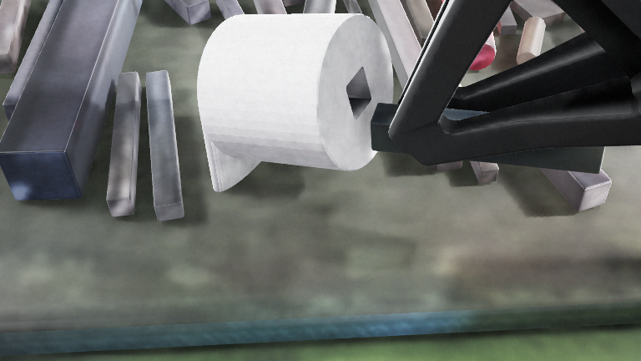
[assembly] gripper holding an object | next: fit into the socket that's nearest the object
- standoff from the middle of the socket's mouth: 5.7 mm
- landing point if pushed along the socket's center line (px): [355, 124]

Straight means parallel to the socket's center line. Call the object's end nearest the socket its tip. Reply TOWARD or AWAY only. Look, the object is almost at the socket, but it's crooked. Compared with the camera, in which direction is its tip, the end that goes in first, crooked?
TOWARD

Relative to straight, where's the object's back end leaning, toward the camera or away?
It's leaning away from the camera.
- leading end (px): [374, 126]
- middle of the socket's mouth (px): [359, 93]

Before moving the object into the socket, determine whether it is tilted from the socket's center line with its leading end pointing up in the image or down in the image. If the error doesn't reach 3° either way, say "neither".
neither
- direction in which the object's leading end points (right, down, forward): [-0.96, -0.11, 0.26]

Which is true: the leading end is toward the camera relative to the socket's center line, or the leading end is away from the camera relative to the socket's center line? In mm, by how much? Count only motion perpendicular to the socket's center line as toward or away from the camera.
toward, 0.6 mm
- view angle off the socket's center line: 61°
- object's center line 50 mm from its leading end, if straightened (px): [559, 140]

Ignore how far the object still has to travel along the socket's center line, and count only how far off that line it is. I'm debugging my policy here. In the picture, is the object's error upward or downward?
Downward
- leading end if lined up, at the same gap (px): [377, 94]
